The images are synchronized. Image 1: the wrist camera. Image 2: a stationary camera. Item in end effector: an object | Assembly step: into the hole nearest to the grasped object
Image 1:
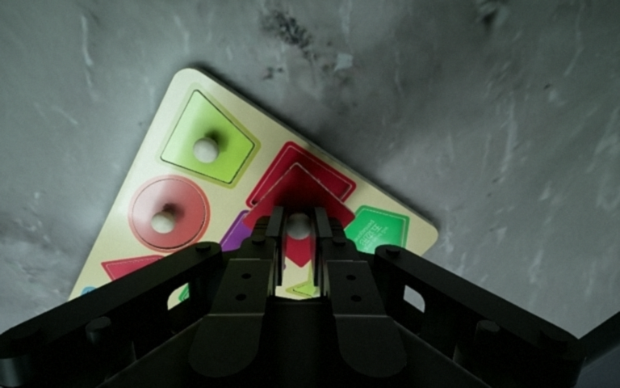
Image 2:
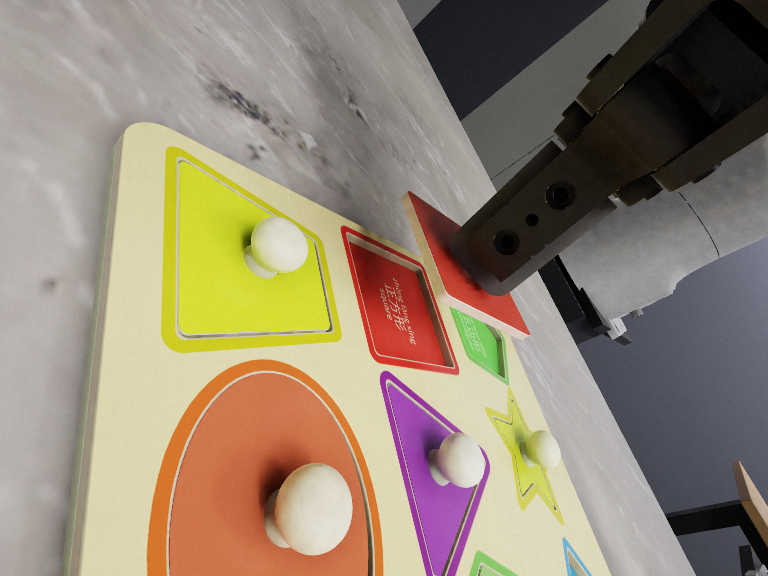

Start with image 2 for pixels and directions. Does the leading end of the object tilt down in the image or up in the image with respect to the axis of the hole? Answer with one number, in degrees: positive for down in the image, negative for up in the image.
6
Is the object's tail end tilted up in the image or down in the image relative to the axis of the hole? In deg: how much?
6 deg up
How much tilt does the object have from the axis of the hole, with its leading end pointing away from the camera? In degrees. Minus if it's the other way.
0
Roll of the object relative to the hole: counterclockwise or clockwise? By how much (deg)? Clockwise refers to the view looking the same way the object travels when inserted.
8 deg clockwise
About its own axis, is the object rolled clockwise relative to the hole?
yes
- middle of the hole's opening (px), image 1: (300, 194)
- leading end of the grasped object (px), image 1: (299, 216)
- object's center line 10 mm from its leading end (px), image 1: (298, 225)
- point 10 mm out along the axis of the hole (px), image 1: (300, 202)
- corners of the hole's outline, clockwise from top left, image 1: (289, 145), (352, 185), (309, 236), (249, 203)
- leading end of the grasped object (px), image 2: (461, 268)
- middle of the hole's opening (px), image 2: (403, 302)
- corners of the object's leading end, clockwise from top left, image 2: (399, 195), (476, 247), (523, 341), (437, 301)
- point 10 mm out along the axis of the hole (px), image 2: (425, 288)
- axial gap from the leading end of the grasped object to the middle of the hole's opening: 24.1 mm
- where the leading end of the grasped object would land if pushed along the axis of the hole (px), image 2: (402, 304)
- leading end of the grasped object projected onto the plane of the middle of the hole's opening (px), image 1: (299, 195)
